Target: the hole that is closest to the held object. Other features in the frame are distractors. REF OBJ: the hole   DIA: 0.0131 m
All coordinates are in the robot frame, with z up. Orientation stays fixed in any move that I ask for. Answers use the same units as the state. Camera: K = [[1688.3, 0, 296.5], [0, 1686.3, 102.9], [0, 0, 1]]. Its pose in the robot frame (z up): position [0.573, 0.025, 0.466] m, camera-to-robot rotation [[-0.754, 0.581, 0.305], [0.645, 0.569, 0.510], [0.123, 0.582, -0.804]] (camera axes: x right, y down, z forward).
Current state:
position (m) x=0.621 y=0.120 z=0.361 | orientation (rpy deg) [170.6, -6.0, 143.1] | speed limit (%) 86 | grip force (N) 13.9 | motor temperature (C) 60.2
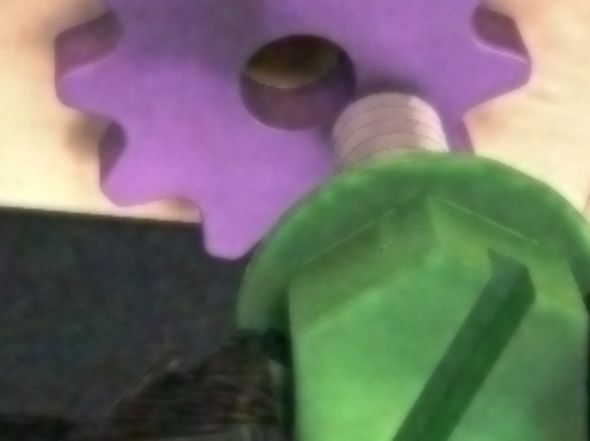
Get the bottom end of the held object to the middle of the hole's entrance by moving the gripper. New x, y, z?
x=0.625 y=0.109 z=0.359
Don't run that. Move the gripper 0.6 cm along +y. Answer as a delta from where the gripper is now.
x=0.000 y=0.006 z=0.000
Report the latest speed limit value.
86%
